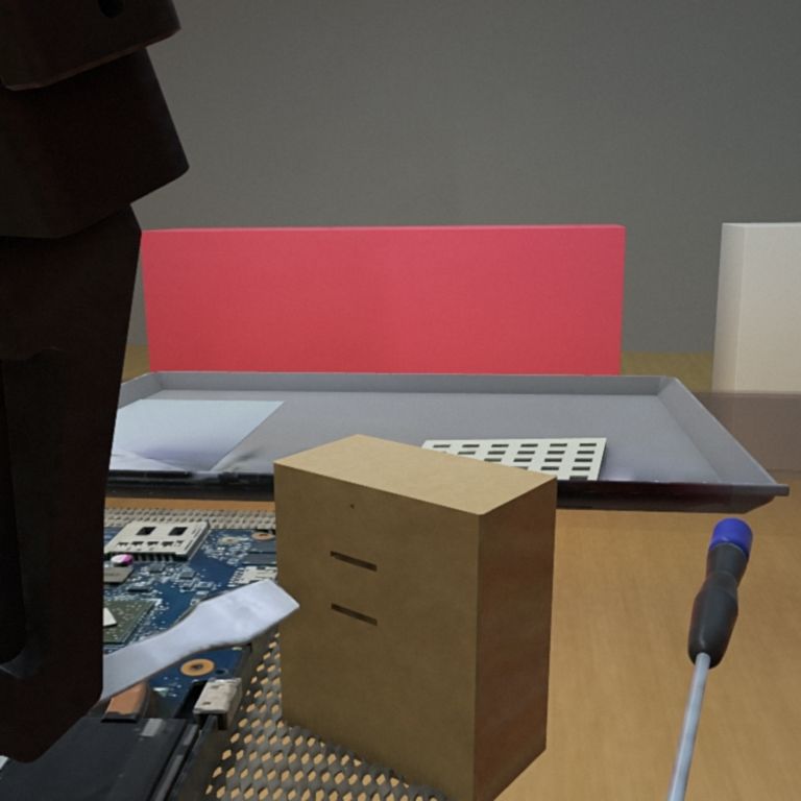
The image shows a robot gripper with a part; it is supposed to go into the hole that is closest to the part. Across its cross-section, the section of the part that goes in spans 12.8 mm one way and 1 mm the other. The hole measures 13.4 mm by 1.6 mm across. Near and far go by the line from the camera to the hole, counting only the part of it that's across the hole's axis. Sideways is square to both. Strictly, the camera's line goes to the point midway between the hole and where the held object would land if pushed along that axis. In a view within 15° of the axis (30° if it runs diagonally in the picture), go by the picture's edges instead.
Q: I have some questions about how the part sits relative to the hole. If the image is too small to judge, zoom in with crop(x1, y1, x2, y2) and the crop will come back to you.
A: crop(50, 420, 390, 760)
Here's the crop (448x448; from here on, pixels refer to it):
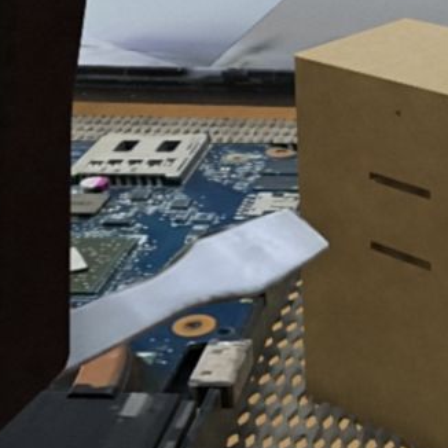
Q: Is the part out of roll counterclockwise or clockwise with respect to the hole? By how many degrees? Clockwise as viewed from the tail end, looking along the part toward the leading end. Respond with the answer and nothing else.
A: 18 degrees clockwise
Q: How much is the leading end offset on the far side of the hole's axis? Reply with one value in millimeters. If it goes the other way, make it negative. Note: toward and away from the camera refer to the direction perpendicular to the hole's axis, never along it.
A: +0.5
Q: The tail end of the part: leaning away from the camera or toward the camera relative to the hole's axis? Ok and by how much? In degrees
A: 0 degrees
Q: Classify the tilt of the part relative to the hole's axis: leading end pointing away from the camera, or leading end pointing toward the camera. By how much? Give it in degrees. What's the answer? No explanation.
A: 0 degrees
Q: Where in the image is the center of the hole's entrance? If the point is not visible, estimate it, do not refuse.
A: (399, 185)
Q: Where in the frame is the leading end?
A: (312, 226)
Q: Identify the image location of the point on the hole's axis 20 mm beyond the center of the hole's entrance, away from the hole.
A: (313, 226)
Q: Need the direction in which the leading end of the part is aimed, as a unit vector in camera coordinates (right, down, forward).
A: [0.61, -0.17, 0.78]
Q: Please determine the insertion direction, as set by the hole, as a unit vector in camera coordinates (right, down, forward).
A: [0.61, -0.18, 0.77]
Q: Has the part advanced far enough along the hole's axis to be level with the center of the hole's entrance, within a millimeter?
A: no
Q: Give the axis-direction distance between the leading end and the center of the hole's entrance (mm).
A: 19.8
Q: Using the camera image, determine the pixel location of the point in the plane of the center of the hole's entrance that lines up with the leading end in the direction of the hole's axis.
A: (396, 185)
